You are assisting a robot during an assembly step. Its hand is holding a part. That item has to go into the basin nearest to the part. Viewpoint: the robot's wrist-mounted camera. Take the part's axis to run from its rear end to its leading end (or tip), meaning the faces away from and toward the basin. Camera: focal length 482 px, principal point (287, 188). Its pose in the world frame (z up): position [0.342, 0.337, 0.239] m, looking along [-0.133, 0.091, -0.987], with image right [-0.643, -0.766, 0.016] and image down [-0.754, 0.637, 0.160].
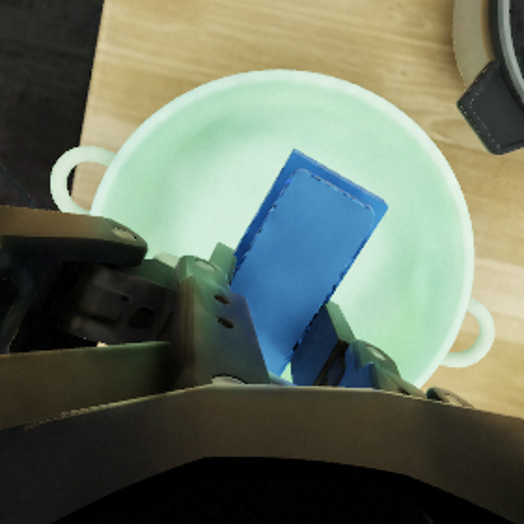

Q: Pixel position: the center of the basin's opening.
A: (279, 269)
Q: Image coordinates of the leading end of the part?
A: (262, 300)
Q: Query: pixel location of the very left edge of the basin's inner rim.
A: (92, 262)
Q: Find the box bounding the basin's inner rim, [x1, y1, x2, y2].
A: [92, 81, 463, 437]
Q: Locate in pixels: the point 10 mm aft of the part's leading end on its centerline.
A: (259, 314)
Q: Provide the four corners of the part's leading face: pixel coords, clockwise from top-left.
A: (293, 147), (384, 199), (234, 433), (152, 391)
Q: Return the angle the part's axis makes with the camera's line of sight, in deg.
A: 25.8°
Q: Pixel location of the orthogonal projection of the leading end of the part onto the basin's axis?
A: (279, 306)
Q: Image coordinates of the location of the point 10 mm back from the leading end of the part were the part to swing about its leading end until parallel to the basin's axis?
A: (261, 313)
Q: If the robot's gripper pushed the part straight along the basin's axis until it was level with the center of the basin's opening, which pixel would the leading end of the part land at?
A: (265, 264)
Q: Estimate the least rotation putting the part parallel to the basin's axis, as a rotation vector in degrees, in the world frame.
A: [4, 1, 0]
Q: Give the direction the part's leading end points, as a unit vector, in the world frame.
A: [0.02, -0.06, -1.00]
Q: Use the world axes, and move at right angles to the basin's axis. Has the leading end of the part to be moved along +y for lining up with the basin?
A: No
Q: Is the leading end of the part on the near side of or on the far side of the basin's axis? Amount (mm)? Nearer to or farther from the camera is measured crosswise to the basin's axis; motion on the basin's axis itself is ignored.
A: Near side, 1.9 mm
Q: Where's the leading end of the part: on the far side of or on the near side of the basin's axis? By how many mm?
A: Near side, 1.9 mm
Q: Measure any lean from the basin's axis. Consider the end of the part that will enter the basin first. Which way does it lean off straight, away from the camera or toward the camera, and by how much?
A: Toward the camera, 3.3°
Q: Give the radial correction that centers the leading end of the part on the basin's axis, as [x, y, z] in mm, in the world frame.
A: [-5.3, -3.0, 0.0]
